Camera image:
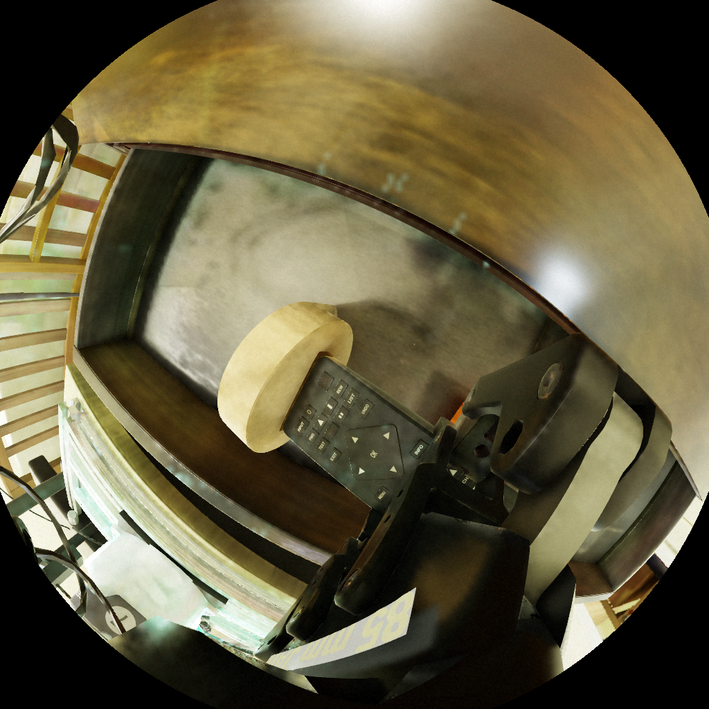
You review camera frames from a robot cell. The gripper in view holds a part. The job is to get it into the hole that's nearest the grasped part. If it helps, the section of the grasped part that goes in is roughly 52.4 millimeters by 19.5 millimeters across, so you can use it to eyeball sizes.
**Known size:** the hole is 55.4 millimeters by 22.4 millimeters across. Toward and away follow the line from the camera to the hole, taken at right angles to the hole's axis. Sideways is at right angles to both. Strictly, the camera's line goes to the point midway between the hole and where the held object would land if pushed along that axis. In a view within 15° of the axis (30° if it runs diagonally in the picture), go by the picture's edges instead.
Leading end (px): (307, 391)
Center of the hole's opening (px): (306, 391)
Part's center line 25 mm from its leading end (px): (339, 418)
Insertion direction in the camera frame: [-0.81, -0.52, 0.28]
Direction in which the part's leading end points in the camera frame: [-0.77, -0.53, 0.37]
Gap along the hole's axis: 1 mm
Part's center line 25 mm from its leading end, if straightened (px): (341, 417)
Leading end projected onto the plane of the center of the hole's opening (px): (305, 390)
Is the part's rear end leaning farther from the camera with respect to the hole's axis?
No
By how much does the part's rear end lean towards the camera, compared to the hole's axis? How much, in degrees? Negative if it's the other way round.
5
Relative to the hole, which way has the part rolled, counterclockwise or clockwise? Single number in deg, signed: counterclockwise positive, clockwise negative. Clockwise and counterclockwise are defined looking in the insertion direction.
-2
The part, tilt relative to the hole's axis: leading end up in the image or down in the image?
Up
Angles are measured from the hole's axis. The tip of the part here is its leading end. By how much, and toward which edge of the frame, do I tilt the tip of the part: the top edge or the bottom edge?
3° toward the bottom edge
